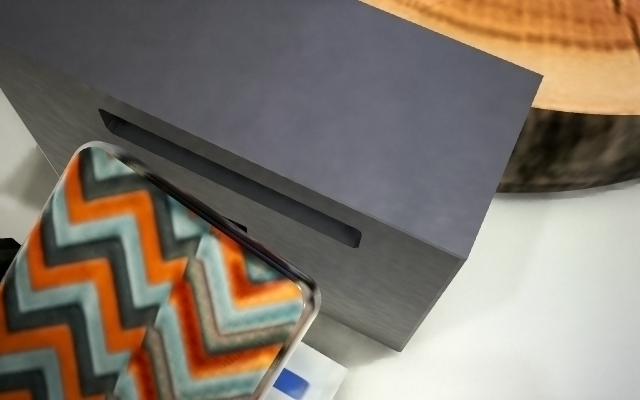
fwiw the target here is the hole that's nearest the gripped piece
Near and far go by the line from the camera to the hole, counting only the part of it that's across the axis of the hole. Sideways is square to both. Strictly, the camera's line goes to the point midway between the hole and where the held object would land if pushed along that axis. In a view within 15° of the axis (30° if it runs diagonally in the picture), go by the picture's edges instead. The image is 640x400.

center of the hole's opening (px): (226, 178)
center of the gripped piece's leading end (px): (205, 208)
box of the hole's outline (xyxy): [96, 106, 362, 250]
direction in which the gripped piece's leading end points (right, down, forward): [0.52, -0.85, -0.08]
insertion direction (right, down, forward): [0.44, -0.79, 0.42]
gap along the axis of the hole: 11 mm

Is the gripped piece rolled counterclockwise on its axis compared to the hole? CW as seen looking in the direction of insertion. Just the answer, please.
yes

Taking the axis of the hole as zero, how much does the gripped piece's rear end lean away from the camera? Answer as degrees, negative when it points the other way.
29.5
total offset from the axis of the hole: 0 mm
